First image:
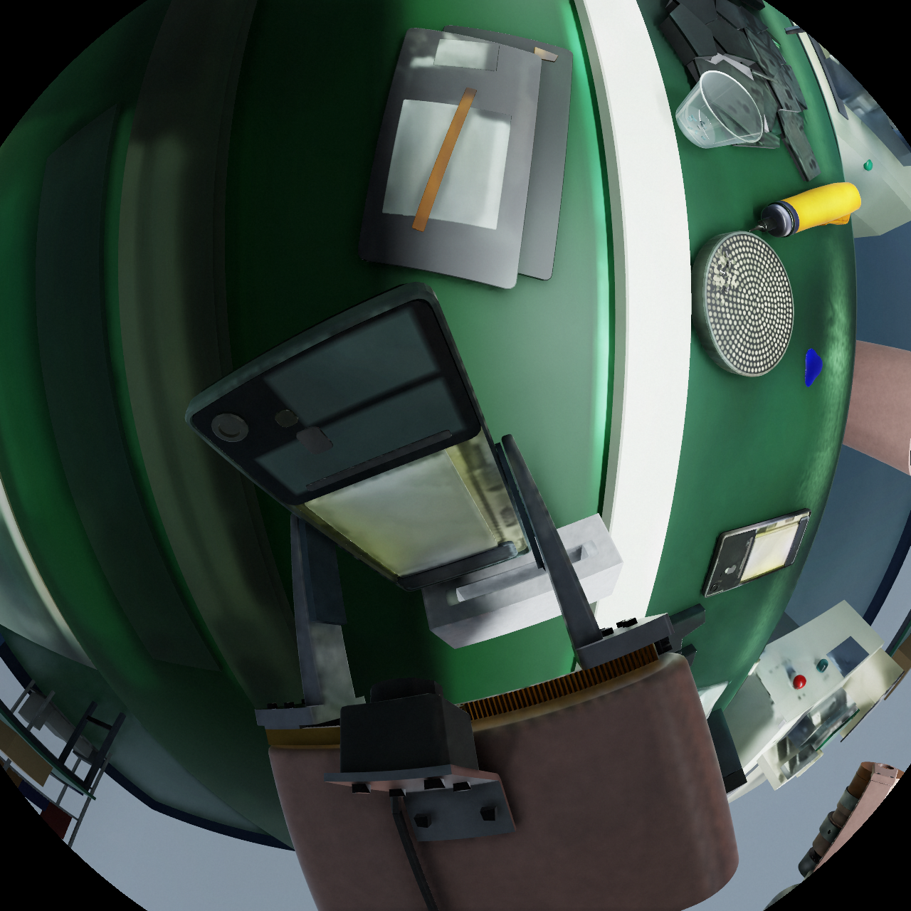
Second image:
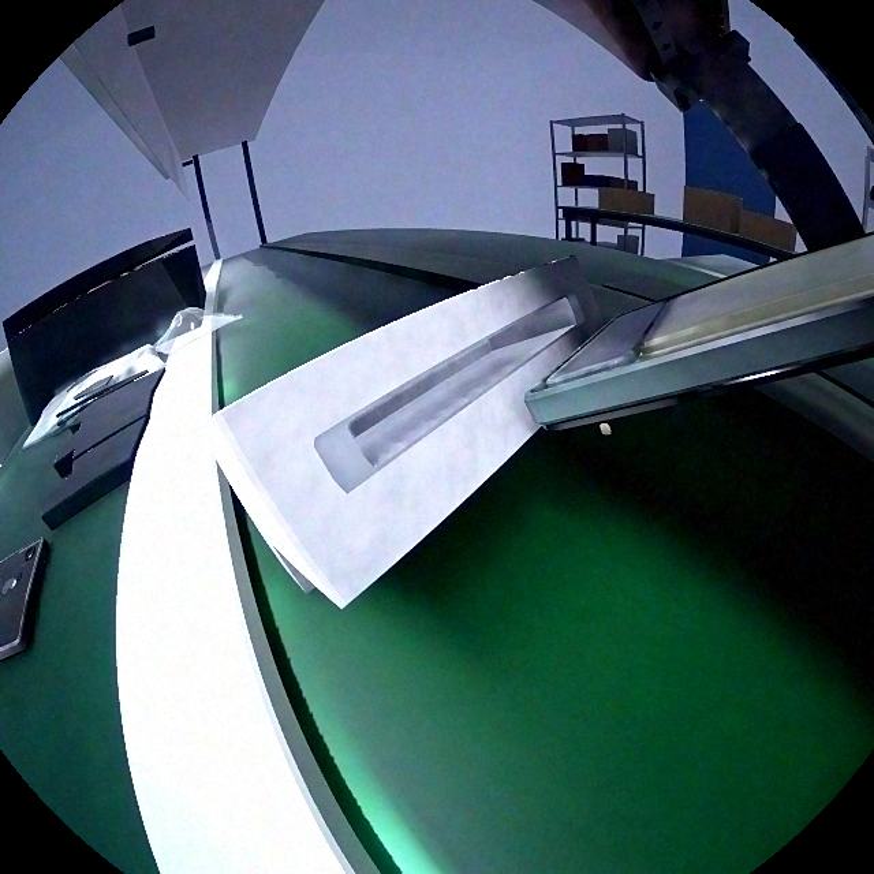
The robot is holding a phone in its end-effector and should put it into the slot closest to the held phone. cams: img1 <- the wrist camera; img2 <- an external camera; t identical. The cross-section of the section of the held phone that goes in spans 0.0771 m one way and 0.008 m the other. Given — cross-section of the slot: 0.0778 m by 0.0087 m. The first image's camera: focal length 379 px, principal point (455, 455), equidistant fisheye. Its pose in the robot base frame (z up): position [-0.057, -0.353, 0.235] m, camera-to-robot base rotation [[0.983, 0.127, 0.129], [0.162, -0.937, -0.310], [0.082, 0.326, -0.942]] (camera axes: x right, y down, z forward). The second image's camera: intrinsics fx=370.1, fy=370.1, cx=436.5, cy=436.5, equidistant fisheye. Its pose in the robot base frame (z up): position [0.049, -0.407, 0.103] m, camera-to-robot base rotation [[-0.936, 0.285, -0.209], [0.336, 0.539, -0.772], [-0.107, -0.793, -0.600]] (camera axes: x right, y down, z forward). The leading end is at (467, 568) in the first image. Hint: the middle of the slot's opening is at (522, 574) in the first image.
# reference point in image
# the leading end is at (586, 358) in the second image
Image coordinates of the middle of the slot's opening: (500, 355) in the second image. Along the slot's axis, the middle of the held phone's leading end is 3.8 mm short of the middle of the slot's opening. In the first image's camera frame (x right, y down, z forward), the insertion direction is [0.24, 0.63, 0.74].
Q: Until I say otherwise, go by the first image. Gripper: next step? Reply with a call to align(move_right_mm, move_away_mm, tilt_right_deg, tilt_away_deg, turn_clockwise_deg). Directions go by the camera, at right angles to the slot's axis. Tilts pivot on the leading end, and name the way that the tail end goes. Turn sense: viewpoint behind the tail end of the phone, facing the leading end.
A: align(27.7, -14.9, 5, 3, -1)
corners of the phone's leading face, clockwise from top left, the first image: (407, 580), (526, 540), (530, 553), (409, 592)
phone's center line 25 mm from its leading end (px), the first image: (454, 553)
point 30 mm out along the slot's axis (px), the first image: (517, 552)
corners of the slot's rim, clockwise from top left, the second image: (345, 423), (566, 296), (577, 323), (372, 470)
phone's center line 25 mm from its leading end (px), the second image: (668, 331)
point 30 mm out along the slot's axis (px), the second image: (624, 318)
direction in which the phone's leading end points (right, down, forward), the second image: [-0.62, 0.16, 0.77]
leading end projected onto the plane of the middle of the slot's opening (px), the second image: (574, 361)
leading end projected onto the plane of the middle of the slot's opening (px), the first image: (468, 570)
